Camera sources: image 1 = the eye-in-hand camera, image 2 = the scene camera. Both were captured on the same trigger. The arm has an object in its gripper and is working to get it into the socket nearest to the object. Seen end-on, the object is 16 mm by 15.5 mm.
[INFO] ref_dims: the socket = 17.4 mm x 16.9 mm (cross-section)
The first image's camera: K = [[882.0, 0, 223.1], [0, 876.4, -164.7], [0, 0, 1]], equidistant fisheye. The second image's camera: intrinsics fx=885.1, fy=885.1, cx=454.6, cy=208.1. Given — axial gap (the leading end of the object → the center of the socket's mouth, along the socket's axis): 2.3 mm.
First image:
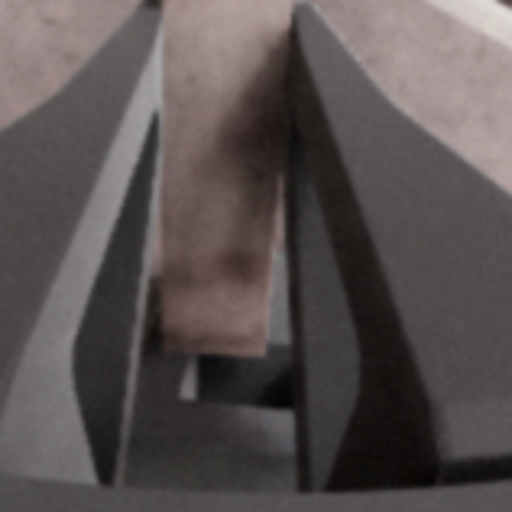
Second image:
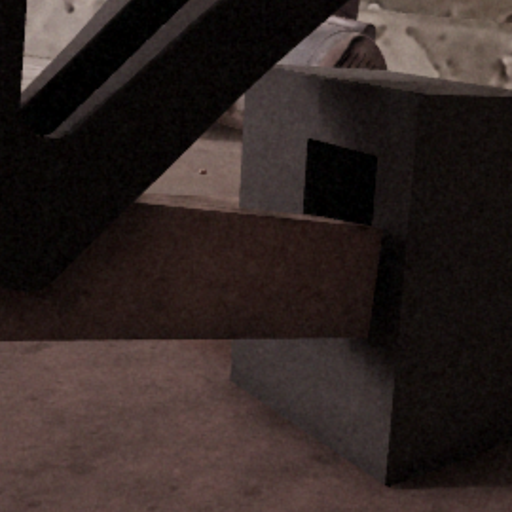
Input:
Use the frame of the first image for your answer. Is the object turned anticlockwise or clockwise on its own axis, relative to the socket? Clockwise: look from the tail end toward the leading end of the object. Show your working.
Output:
Across its leading end, its midline runs from (166,319) to (265,325)
Matched to the socket, that would run from (167,316) to (265,328)
So it's rolled about 6° anticlockwise
Answer: anticlockwise
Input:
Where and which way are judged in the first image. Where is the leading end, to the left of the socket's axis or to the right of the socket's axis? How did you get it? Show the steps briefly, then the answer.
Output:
Leading end at (216,322), socket at (244,371)
Gap along the axis ≈ 2.3 mm
Pushed straight in, it lands at (215,333)
Its miss has a component of 31.3 px to the left
Scale that way ≈ 6.38 px/mm
Offset = 31.3 / 6.38 = 4.9 mm
Answer: left
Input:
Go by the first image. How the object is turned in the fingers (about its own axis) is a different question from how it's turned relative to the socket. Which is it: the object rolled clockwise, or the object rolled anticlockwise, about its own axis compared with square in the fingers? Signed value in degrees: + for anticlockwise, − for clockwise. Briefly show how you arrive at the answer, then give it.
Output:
Across its leading end, its midline runs from (166,319) to (265,325)
Square in the fingers, that would run from (166,320) to (265,324)
So it's rolled about 2° clockwise
Answer: -2
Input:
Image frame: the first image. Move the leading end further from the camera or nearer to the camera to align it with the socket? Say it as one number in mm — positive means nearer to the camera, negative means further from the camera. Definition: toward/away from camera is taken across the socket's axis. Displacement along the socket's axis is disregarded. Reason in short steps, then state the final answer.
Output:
The first image: leading end at (216,322), socket at (244,371)
The second image: leading end at (344,274), socket at (337,202)
Let g be the gap along the axis, d the offset away from the first image's camera, and s the offset to the right in the first image
s ≈ -4.9 mm
In the first image it looks 8.0 mm out along the axis: 0.78 g + 0.63 d + 0.01 s = 8.0
In the second image it looks 10.6 mm across the axis (down is positive): 0.99 d - 0.14 s = 10.6
Solving: g = 2.2 mm, d = 10.0 mm
Answer: +10.0
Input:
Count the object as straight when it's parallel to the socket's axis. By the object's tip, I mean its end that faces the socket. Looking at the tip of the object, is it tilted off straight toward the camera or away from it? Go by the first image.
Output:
Away
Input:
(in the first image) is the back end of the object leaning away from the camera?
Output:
no
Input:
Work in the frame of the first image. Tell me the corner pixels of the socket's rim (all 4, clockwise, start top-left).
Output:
(197,334), (305,345), (297,411), (177,397)
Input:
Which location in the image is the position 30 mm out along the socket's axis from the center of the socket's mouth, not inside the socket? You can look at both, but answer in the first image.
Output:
(255,208)
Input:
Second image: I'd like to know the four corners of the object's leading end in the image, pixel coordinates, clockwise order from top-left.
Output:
(319,216), (386,228), (370,338), (305,316)
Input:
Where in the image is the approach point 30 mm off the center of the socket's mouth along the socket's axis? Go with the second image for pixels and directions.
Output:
(144,216)
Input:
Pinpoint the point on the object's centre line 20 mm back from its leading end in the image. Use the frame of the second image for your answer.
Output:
(221,268)
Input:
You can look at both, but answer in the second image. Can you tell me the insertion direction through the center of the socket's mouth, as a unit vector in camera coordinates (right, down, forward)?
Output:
[0.72, -0.07, 0.69]
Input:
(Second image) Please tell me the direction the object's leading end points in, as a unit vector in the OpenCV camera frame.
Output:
[0.71, 0.10, 0.70]
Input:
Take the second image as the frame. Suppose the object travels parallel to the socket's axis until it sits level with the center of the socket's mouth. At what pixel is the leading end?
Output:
(356,272)
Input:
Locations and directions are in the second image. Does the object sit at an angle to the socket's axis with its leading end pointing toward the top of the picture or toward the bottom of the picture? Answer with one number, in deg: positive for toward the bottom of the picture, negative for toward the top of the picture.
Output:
+9
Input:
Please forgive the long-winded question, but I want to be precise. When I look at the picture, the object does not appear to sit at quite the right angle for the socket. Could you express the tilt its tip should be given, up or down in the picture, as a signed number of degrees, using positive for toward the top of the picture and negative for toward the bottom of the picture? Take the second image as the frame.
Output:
+9°
